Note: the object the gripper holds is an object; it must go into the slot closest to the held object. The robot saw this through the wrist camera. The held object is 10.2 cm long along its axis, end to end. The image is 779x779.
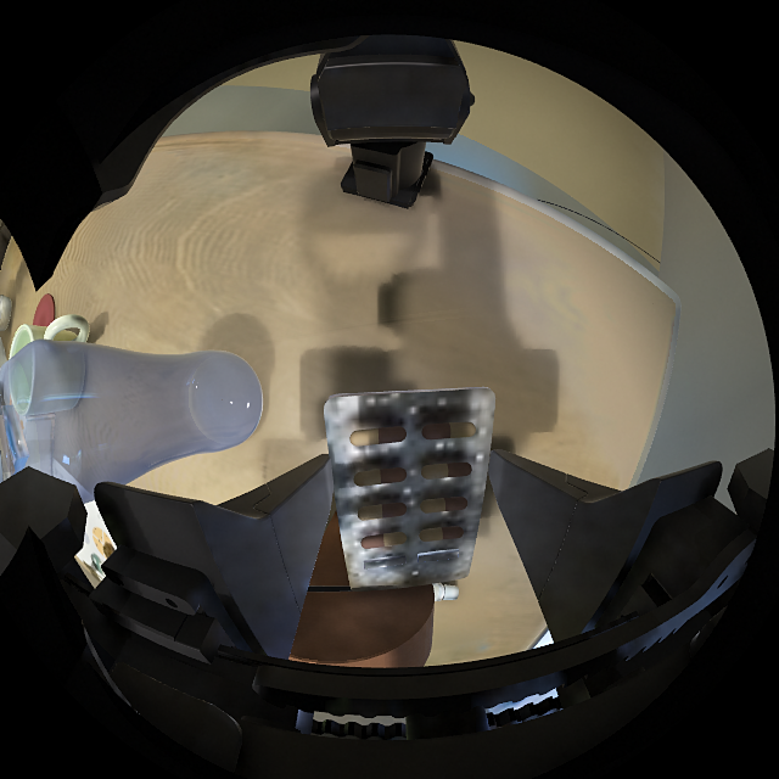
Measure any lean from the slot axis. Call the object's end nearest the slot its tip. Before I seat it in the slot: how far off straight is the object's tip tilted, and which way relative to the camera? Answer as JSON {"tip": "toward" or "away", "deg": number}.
{"tip": "away", "deg": 15.0}

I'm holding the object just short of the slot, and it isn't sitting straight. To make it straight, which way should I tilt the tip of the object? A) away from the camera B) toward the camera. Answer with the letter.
B

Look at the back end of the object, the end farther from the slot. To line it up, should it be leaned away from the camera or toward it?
Away

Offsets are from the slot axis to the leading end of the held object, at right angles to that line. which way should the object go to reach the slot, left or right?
left
